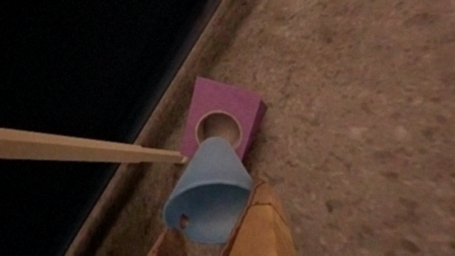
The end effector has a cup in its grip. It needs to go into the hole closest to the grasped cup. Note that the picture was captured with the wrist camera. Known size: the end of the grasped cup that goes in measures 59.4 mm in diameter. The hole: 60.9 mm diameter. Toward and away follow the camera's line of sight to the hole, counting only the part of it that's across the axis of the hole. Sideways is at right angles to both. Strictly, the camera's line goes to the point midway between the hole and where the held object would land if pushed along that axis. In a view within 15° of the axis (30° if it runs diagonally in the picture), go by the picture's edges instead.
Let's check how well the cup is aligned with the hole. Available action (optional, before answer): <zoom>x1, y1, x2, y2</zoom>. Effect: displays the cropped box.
<zoom>90, 30, 280, 220</zoom>
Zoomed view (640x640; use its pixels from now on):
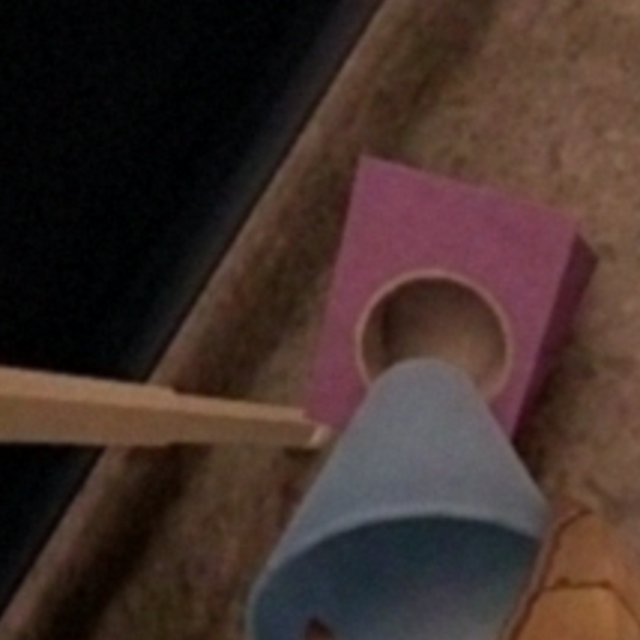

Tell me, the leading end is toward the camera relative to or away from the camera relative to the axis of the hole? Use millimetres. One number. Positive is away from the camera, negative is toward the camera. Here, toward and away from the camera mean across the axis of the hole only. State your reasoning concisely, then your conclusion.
Leading end at (423, 401), hole at (433, 349)
Gap along the axis ≈ 17.1 mm
Pushed straight in, it lands at (429, 387)
Its miss has a component of 36.4 px away from the camera
Scale that way ≈ 2.27 px/mm
Offset = 36.4 / 2.27 = 16.0 mm
Final answer: 16.0

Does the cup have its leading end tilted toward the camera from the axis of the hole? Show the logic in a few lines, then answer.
Leading end at (423, 401)
50 mm back along its center line: (423, 497)
If it were straight, that would be at (399, 456)
The difference has a component of 32.0 px away from the camera
At about 2.99 px/mm, that's 32.0 / 2.99 = 10.7 mm
Its back end leans asin(10.7 / 50) = 12° that way, so its leading end points toward the camera
Final answer: yes

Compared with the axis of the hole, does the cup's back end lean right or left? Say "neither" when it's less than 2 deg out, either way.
right
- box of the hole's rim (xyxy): [361, 276, 506, 418]
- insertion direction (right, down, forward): [0.07, -0.20, 0.98]
